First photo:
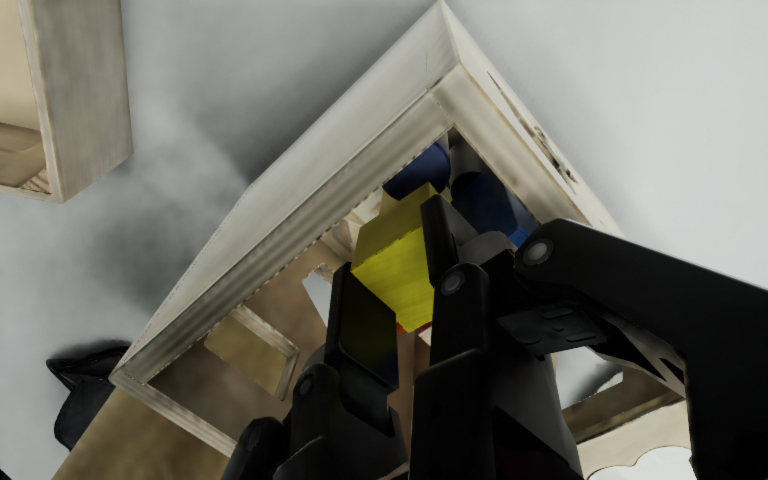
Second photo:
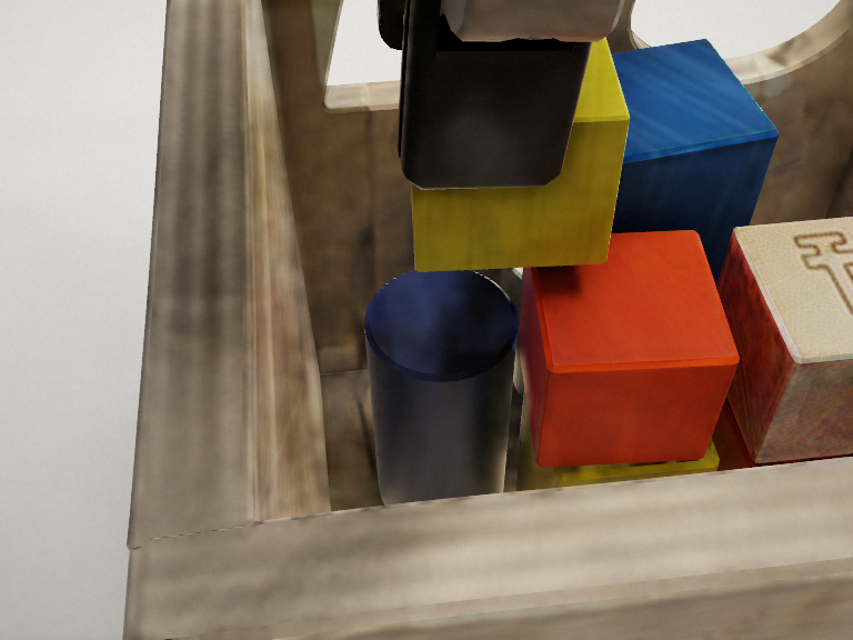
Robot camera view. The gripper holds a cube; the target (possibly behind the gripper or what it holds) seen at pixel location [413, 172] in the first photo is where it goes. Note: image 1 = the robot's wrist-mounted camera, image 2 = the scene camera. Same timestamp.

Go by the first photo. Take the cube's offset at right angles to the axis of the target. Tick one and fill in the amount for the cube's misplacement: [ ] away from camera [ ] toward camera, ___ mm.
Away from camera, 10.1 mm
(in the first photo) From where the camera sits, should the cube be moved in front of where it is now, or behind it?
in front
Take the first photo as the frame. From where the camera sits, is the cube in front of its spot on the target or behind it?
behind
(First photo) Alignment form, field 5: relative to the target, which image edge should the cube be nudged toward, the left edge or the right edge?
Left edge
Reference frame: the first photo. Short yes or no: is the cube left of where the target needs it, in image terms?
No
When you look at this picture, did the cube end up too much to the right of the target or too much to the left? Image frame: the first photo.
right
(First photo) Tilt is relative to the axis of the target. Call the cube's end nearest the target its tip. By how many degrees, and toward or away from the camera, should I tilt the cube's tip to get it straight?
2 degrees, toward the camera.
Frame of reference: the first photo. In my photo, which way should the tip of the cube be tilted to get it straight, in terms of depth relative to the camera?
Toward the camera
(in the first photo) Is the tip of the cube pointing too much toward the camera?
No
